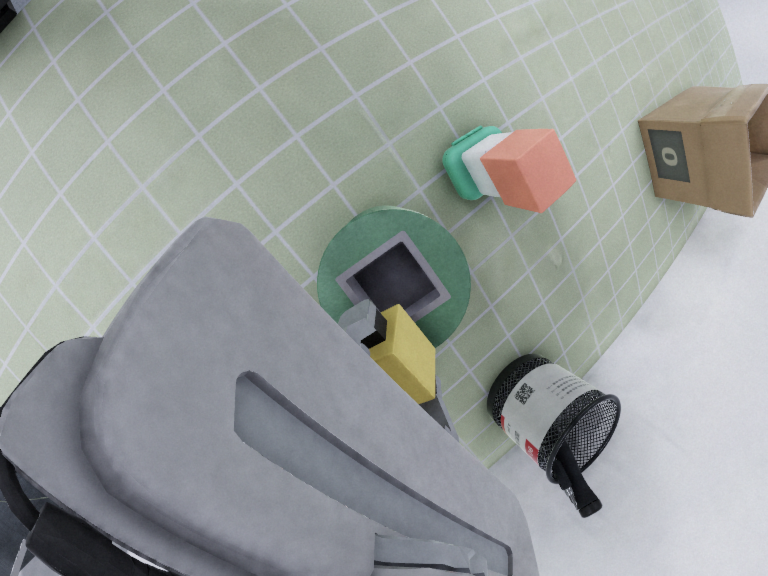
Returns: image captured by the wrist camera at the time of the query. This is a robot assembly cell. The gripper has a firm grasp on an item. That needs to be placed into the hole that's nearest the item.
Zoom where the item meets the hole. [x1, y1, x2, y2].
[280, 180, 580, 480]
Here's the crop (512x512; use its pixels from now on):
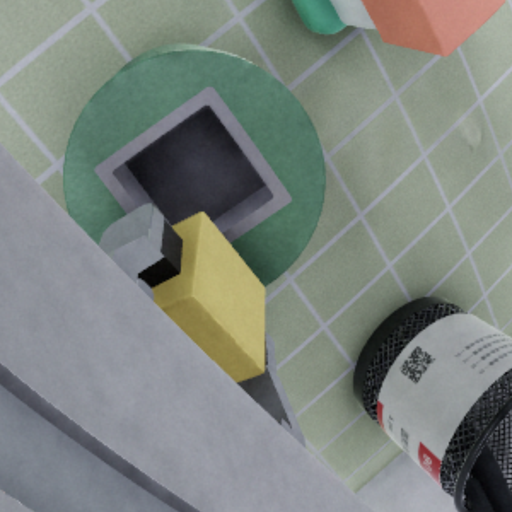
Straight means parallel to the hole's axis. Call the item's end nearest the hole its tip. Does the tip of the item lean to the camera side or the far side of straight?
It leans to the camera side, by 21°.
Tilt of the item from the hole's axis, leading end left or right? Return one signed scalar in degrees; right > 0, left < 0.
1
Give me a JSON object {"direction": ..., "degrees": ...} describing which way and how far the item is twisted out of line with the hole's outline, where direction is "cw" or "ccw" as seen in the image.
{"direction": "cw", "degrees": 2}
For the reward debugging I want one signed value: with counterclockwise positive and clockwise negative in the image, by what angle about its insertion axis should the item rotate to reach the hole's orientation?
2°
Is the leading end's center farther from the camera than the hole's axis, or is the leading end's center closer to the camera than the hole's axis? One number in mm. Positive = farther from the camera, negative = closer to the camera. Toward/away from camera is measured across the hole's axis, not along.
25
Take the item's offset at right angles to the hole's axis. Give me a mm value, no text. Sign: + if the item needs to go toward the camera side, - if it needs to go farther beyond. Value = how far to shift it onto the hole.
25
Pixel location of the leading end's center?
[186, 272]
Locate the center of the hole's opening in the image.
[193, 184]
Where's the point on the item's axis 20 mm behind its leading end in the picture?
[178, 320]
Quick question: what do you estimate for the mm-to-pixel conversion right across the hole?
3.3
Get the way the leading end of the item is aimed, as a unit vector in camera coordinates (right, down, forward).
[0.13, -0.56, 0.82]
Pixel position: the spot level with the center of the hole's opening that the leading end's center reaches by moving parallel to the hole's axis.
[188, 262]
